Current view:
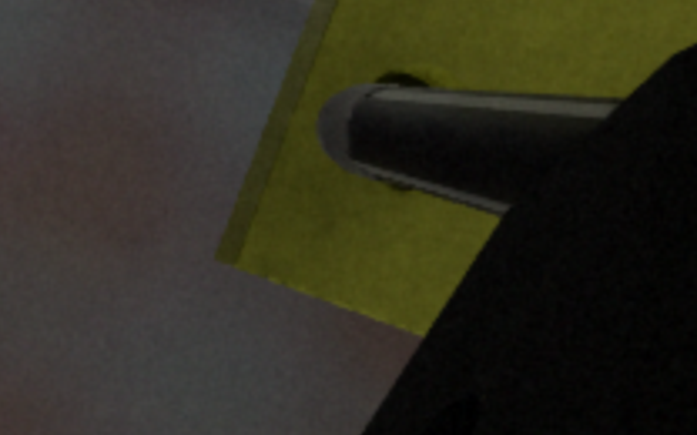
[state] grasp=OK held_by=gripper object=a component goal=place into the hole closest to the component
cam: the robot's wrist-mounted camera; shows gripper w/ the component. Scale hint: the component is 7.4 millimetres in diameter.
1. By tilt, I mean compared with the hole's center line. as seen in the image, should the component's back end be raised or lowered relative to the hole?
it should be raised.
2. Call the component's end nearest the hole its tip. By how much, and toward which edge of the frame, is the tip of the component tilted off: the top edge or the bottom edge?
3° toward the top edge
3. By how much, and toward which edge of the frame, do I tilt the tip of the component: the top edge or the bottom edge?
3° toward the bottom edge
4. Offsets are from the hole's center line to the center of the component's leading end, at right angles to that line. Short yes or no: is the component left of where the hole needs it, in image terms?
Yes
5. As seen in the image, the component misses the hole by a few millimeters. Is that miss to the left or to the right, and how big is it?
To the left, 8 mm
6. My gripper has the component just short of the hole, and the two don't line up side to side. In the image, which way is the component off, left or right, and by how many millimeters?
Left, 8 mm
